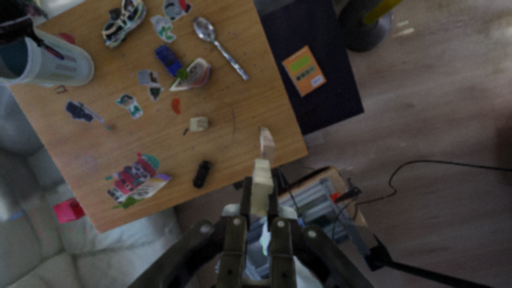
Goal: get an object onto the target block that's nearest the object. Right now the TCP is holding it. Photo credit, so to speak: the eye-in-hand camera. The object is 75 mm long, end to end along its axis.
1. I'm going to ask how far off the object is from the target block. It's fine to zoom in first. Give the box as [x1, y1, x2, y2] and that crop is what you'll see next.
[200, 130, 300, 230]
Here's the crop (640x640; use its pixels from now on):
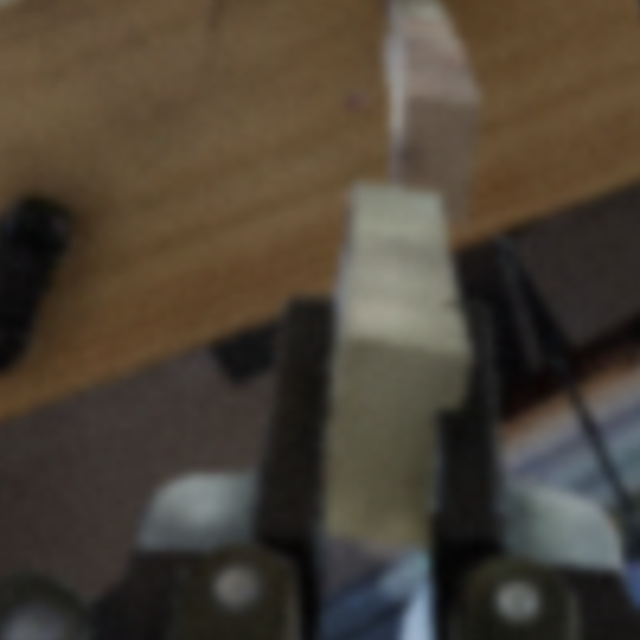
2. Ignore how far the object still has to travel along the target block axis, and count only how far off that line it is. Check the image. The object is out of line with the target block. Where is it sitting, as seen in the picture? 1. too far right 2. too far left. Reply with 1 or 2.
2
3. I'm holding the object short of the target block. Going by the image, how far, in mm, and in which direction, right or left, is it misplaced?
10.5 mm, left
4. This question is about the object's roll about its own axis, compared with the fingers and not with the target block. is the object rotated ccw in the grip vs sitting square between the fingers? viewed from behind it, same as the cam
no
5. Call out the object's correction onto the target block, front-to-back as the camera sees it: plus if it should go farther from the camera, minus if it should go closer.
-9.8 mm
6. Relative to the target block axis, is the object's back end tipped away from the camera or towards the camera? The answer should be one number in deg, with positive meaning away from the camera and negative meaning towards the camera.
-1
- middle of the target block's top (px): (436, 162)
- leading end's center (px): (384, 254)
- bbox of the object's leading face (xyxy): [332, 179, 438, 326]
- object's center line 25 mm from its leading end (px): (385, 302)
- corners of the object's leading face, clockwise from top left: (353, 179), (438, 192), (415, 326), (332, 314)
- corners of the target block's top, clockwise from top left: (403, 95), (482, 103), (467, 228), (390, 220)
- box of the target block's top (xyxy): [390, 95, 482, 228]
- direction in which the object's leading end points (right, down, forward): [0.02, -0.17, 0.99]
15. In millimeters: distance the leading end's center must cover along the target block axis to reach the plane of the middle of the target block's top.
Unclear when looking along the axis: roughly 4 to 29 mm. A look from the side would settle it.
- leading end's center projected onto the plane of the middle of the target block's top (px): (385, 214)
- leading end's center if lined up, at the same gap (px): (441, 197)
